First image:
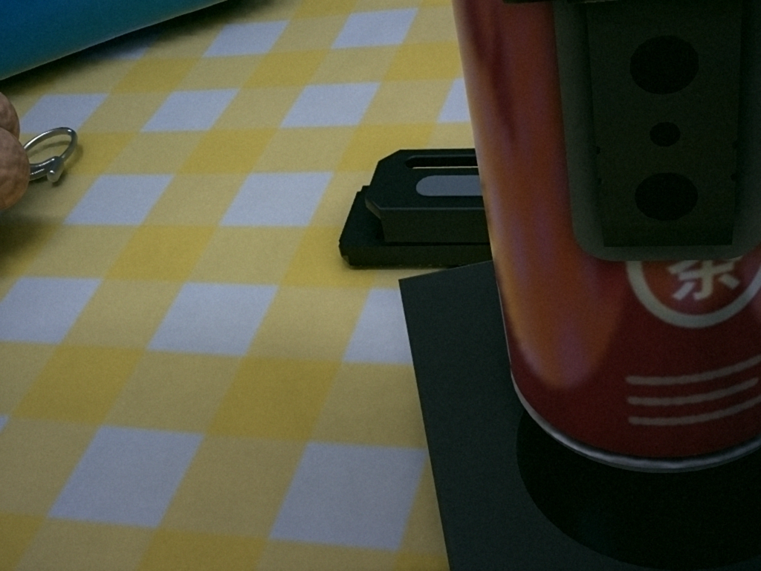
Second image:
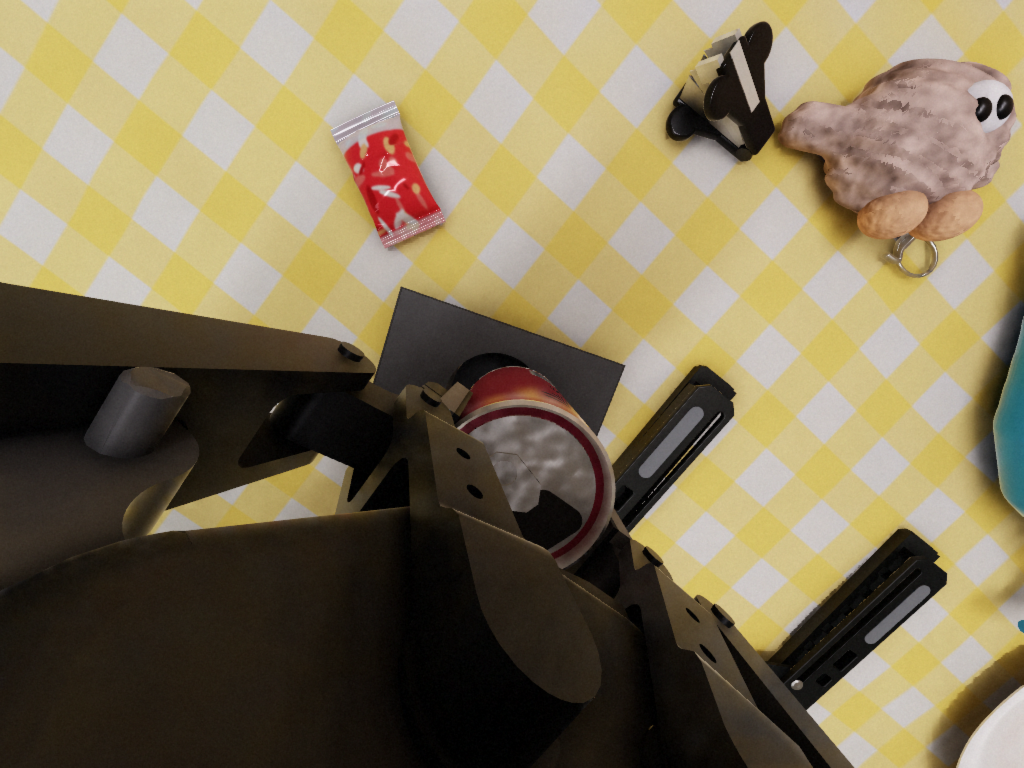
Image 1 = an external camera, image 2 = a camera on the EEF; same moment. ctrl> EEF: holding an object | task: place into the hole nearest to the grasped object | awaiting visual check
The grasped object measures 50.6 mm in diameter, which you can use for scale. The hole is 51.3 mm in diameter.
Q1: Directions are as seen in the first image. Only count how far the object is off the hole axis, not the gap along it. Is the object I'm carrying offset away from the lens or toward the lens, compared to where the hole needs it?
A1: It's offset away from the lens.
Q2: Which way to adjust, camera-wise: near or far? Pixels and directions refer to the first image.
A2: Near.
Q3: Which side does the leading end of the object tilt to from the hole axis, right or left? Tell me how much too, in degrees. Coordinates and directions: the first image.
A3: 1° right
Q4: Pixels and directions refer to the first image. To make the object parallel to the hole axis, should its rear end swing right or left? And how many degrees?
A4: 1° right
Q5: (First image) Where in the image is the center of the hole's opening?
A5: (667, 440)
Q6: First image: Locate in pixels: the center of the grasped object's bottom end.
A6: (657, 360)
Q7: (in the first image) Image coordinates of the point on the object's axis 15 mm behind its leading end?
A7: (655, 296)
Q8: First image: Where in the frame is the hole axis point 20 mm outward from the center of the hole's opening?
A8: (666, 356)
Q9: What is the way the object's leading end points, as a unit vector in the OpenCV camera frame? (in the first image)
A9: [0.19, 0.75, 0.63]
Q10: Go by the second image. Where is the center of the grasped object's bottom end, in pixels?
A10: (513, 416)
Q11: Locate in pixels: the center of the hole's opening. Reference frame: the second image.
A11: (493, 402)
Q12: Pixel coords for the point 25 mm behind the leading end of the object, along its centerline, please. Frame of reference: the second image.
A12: (514, 430)
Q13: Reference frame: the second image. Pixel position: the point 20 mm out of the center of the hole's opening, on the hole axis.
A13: (492, 411)
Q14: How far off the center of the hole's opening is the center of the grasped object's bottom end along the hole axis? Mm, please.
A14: 7.8 mm
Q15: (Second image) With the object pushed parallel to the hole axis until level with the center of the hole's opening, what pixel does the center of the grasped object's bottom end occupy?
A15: (512, 412)
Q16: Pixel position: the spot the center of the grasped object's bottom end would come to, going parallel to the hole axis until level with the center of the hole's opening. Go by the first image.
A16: (658, 392)
